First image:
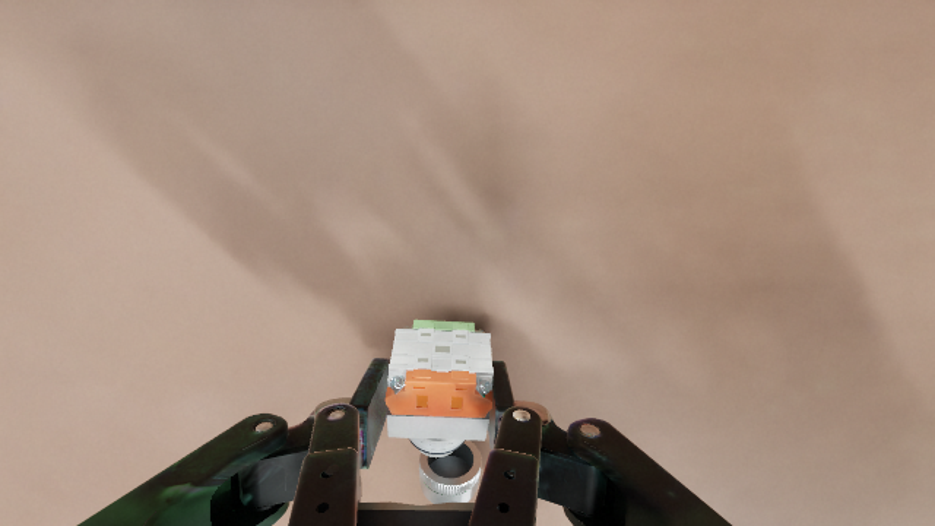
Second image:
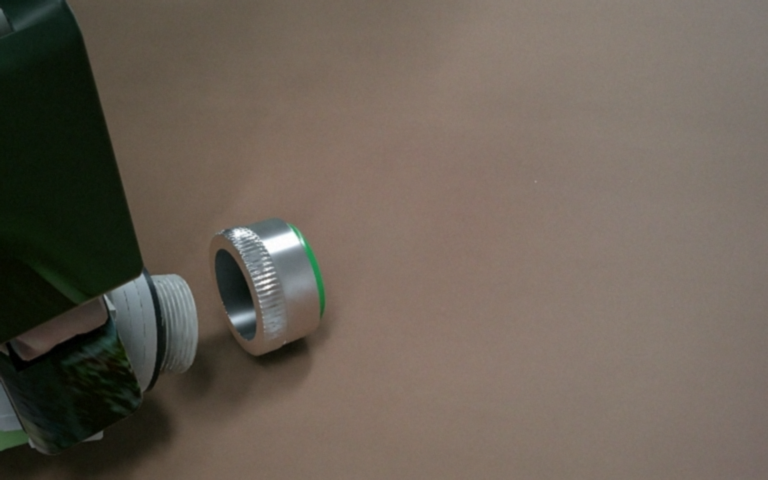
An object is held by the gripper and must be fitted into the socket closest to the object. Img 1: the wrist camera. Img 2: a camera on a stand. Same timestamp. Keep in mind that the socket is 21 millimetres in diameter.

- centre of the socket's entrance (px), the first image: (450, 457)
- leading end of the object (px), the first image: (437, 434)
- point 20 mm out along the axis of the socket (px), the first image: (452, 423)
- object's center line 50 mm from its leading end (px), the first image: (442, 358)
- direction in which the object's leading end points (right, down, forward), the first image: [-0.08, 0.81, 0.59]
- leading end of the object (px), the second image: (178, 323)
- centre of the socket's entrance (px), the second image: (235, 294)
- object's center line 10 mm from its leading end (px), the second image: (133, 327)
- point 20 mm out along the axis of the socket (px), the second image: (150, 323)
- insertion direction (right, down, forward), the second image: [0.86, -0.29, 0.41]
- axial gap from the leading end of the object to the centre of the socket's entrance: 1.59 cm
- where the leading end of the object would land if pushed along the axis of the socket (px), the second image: (247, 300)
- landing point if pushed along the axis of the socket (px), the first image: (435, 461)

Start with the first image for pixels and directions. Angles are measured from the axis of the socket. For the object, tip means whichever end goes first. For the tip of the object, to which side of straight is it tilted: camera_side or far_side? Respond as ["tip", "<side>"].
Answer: ["tip", "far_side"]

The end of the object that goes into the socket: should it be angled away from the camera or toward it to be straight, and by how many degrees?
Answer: Toward the camera, 15°

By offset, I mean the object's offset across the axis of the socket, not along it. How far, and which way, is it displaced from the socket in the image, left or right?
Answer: 6.6 mm left

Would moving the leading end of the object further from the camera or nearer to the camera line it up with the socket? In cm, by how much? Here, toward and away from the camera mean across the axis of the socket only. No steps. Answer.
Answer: further, 0.22 cm

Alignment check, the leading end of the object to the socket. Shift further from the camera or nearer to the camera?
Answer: further

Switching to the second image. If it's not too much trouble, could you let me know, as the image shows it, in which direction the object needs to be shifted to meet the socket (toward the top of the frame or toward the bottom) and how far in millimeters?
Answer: Toward the top of the frame, 1.9 mm

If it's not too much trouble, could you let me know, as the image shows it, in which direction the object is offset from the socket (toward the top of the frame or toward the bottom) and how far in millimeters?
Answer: Toward the bottom of the frame, 1.9 mm

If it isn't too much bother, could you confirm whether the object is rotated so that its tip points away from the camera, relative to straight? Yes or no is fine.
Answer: Yes

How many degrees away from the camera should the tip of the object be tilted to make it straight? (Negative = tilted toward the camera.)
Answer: -8°
